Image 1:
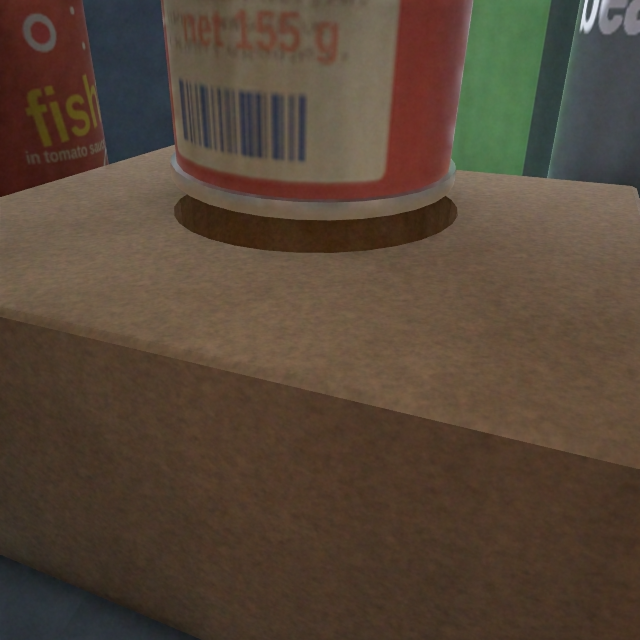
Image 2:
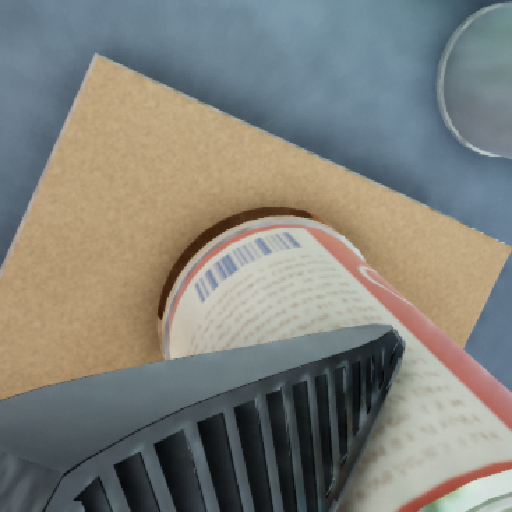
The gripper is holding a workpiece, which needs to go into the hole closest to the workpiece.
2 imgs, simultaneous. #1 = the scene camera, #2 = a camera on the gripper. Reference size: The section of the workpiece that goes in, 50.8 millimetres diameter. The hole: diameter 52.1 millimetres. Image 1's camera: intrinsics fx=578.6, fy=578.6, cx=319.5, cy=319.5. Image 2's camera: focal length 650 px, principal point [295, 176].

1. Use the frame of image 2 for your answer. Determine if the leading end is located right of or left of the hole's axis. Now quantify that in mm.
0.4 mm left
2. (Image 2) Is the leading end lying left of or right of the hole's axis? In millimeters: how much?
0.4 mm left
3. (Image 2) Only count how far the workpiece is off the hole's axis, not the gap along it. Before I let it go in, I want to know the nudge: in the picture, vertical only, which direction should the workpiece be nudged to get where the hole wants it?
Down
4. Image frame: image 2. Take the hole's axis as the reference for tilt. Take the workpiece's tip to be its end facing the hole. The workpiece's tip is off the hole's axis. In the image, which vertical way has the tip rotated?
Up
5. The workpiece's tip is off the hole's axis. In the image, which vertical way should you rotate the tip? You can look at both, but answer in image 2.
Down
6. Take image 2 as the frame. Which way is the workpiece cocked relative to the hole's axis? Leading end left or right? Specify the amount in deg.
1 degree left
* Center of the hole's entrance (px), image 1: [315, 203]
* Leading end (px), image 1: [313, 171]
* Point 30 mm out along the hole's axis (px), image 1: [316, 23]
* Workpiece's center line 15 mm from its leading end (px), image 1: [315, 84]
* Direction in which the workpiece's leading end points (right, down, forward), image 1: [-0.03, 0.86, 0.51]
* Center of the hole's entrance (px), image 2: [267, 312]
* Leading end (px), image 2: [272, 320]
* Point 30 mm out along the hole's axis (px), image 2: [307, 372]
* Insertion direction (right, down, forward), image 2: [-0.30, -0.20, 0.93]
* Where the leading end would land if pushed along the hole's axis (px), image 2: [266, 310]
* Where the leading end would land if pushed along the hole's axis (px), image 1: [313, 202]
